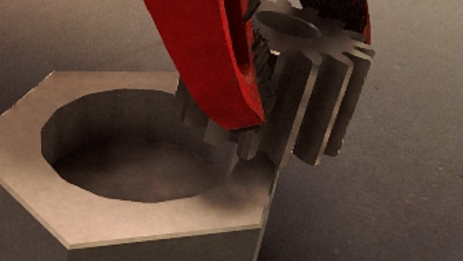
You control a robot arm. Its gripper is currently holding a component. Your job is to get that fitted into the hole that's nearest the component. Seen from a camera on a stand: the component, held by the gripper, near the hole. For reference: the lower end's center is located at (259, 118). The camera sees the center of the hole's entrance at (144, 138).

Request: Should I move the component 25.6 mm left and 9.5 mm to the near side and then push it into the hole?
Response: No. Swing the component's upper end 4 degrees left and 5 degrees to the near side, pivoting on its lower end. Then make that move, and guide it straight in.
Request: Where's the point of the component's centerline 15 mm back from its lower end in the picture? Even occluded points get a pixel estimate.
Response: (276, 63)
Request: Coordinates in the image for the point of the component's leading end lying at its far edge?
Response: (259, 83)
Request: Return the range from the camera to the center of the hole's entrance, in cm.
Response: 14.5 cm
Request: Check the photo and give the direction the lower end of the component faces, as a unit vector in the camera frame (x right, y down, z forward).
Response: [-0.29, 0.90, 0.33]
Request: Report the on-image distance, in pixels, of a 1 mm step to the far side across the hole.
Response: 2.6
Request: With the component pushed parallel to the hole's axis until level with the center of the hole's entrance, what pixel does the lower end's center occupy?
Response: (256, 132)
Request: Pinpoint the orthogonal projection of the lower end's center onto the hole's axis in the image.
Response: (146, 122)
